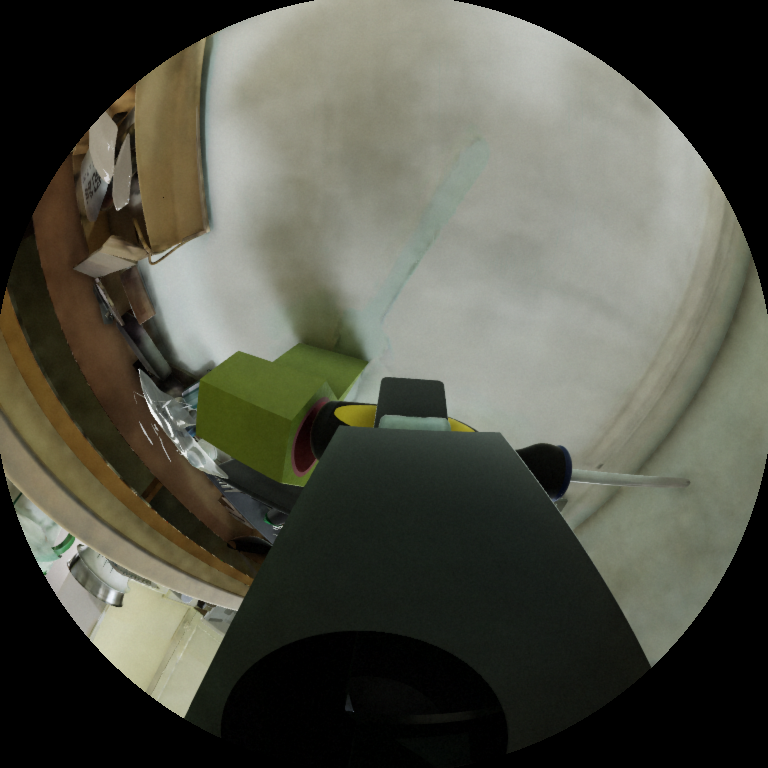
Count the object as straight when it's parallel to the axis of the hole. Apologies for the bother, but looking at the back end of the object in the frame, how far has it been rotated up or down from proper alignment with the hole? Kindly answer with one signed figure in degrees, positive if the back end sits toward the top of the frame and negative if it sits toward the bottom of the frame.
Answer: +6°
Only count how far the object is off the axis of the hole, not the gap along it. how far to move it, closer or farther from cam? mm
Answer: farther, 4 mm
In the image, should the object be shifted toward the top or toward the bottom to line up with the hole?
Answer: Toward the bottom
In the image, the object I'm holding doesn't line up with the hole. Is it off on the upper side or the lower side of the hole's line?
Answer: upper
